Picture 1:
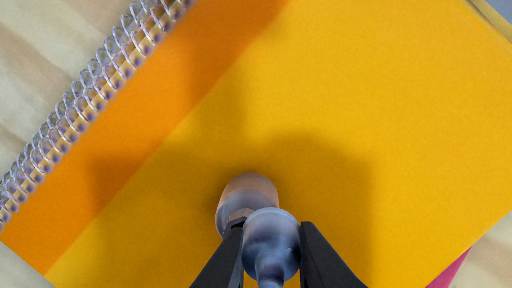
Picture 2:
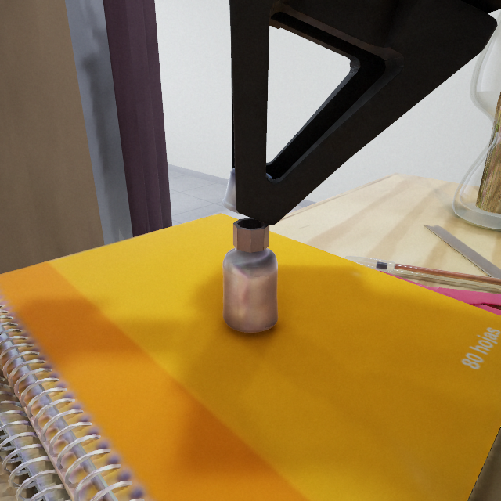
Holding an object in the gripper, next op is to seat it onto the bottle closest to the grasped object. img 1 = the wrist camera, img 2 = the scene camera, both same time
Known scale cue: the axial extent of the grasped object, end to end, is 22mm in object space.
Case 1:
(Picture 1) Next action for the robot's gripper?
Swing the object's rear end 12 deg to the near side, pivoting on its leading end. Move the object 7.9 mm left and 3.6 mm to the far side. Then push it straight on.
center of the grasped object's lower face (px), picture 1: (272, 232)
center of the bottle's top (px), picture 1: (243, 237)
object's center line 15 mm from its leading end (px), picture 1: (271, 266)
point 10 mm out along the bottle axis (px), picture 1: (240, 251)
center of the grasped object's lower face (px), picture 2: (244, 207)
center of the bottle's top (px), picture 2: (251, 223)
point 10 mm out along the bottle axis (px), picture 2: (251, 196)
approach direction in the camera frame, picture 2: [-0.01, 0.91, 0.42]
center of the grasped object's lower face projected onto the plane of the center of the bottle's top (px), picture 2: (244, 215)
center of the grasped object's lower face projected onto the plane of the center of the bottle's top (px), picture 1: (272, 228)
